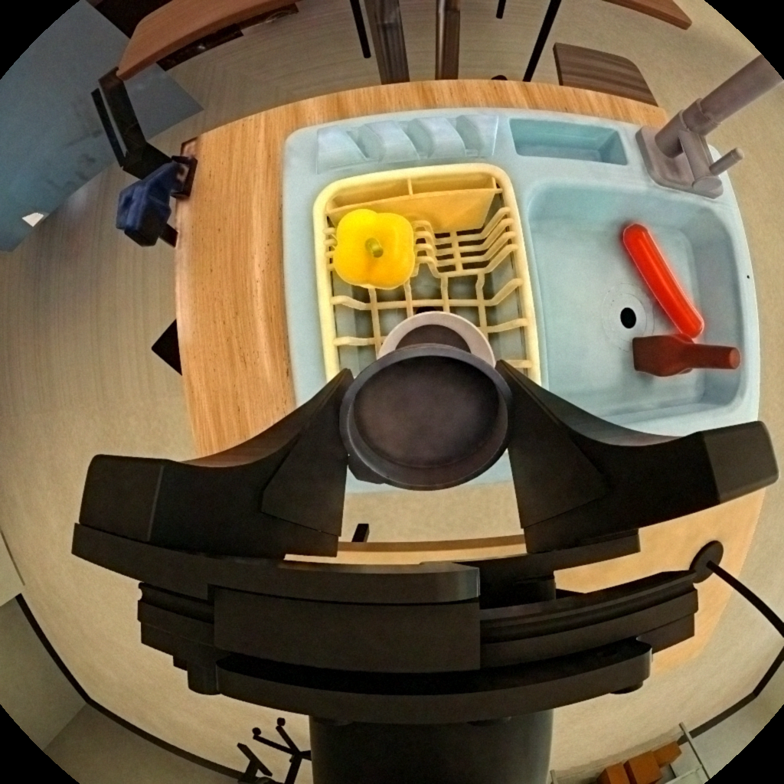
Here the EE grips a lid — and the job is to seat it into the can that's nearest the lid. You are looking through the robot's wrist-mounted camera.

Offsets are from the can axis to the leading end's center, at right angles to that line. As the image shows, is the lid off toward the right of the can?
No
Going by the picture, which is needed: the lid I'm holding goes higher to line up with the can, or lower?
higher
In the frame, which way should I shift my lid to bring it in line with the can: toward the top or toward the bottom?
top
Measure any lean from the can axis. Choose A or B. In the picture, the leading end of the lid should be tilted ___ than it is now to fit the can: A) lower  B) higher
A
